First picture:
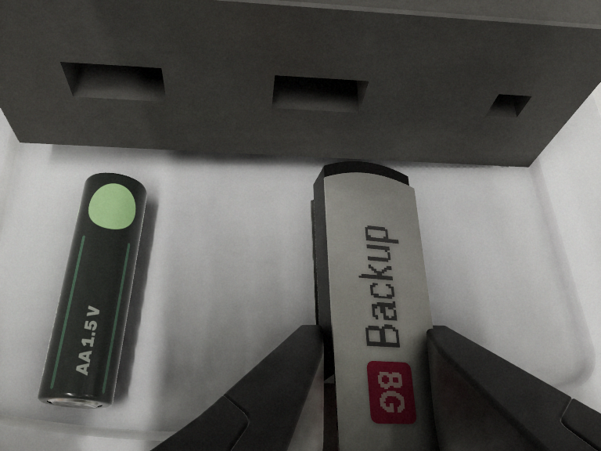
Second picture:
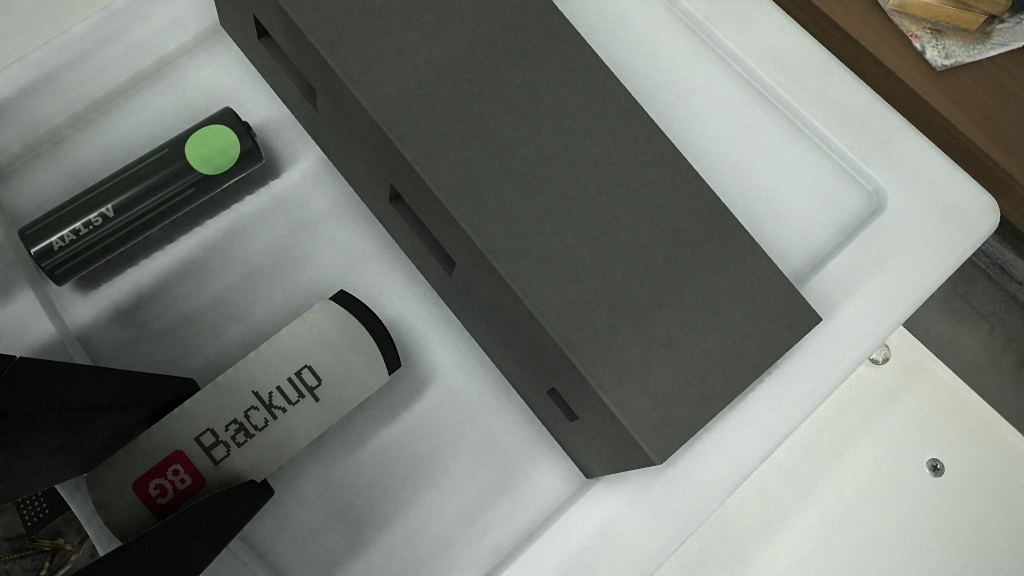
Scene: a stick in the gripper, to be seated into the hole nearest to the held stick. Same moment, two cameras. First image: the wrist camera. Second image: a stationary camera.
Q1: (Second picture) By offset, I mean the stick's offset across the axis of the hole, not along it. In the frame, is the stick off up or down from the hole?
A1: down
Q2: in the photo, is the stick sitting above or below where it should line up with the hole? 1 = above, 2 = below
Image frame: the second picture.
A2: 2
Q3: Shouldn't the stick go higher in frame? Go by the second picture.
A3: Yes
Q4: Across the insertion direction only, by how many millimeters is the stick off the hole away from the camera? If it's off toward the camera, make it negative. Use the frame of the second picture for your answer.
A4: +2 mm
